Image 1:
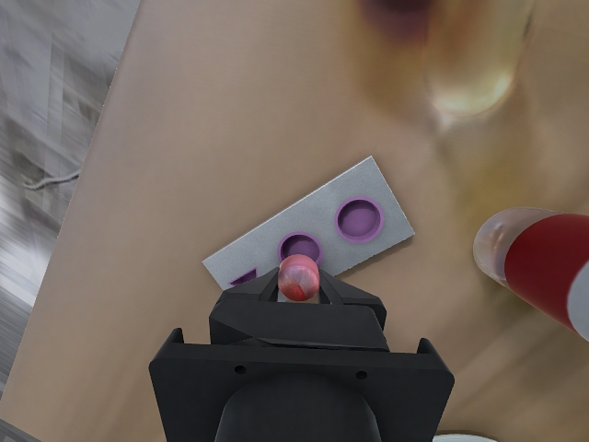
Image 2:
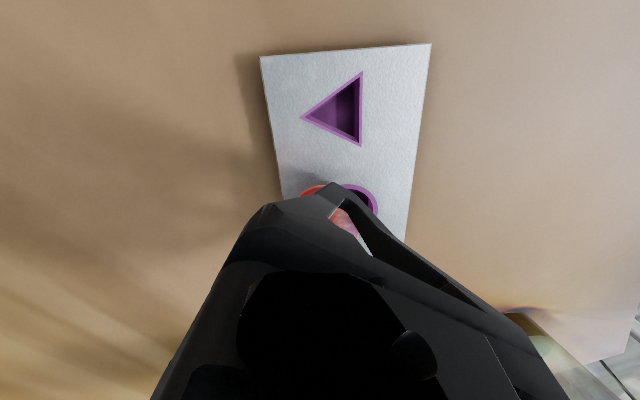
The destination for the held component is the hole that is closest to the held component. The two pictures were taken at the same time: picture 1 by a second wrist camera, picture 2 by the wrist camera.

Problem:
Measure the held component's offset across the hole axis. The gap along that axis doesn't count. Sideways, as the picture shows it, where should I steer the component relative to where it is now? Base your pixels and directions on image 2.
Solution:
Further right

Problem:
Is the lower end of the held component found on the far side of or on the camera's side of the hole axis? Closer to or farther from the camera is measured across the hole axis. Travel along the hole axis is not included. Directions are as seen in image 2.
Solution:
camera's side

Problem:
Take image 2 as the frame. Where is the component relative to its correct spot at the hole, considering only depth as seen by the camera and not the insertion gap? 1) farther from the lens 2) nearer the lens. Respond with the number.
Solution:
2
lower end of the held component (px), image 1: (298,272)
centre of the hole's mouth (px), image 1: (300,253)
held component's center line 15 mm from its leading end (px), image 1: (298,282)
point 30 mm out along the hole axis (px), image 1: (297,270)
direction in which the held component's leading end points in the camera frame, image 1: [0.03, -0.30, 0.95]
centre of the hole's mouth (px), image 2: (343,214)
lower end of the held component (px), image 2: (324,212)
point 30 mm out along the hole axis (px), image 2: (355,251)
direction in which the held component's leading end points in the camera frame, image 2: [0.00, -0.53, 0.85]
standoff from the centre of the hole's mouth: 7 mm
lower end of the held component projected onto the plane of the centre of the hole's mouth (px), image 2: (323,205)
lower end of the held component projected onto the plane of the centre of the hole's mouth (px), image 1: (299,268)
